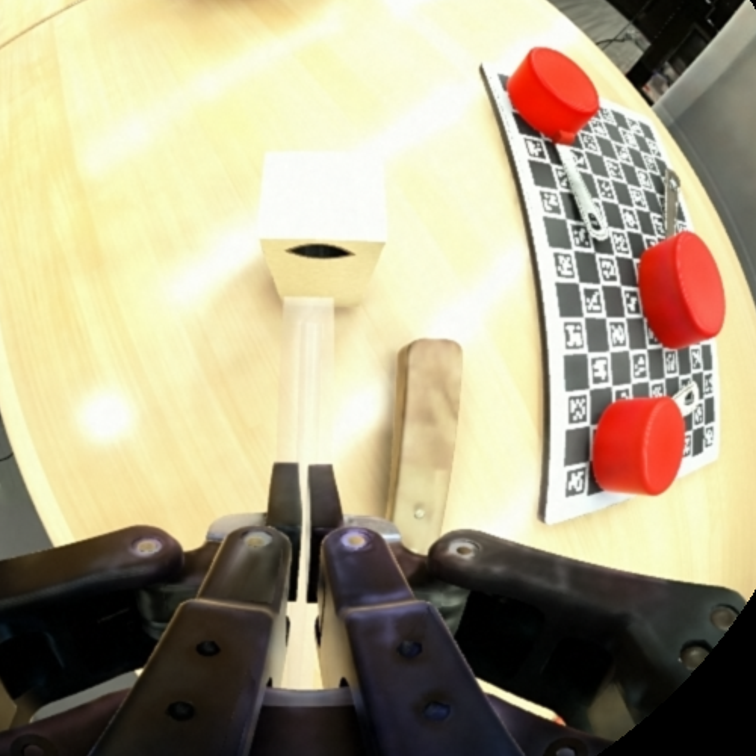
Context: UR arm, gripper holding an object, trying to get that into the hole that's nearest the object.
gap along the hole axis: 16 mm
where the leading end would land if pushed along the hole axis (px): (310, 244)
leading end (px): (308, 297)
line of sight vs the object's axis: 88.9°

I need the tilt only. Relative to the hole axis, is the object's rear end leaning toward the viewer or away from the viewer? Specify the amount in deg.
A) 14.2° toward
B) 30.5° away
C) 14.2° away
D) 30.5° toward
C

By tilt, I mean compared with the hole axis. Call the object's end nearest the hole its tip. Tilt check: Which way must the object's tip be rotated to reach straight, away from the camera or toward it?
The tip must be rotated 14.2° away from the camera.

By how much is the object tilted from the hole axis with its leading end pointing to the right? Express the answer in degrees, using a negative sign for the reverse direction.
-1.0
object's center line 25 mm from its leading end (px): (306, 387)

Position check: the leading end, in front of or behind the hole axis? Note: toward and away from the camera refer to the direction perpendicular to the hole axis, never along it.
in front

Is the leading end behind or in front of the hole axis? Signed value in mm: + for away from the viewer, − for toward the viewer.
-5
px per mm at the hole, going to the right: 3.4
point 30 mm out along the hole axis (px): (316, 352)
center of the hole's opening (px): (320, 251)
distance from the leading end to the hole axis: 6 mm
